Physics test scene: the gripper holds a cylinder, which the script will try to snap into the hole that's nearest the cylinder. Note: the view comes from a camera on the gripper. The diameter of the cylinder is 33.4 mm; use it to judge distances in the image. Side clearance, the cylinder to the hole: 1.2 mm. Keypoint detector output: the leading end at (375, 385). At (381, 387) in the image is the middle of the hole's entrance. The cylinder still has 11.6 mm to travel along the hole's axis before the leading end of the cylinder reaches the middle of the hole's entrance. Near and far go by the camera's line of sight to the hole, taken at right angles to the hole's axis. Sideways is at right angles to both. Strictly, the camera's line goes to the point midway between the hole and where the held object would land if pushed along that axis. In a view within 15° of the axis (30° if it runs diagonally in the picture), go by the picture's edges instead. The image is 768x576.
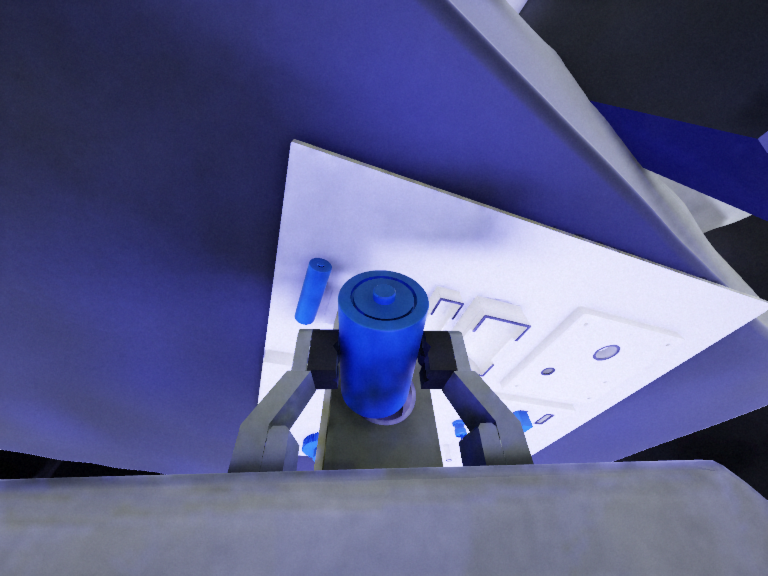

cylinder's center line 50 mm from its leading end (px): (382, 312)
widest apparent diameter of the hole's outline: 67 px
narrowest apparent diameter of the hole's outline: 57 px
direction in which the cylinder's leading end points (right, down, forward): [-0.08, 0.77, 0.63]
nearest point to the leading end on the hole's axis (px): (387, 375)
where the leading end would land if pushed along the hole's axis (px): (368, 397)
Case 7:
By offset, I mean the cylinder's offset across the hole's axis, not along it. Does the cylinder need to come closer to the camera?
No.
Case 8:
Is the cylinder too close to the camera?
Yes.
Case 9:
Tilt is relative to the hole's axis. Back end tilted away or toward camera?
toward
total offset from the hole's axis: 9.8 mm
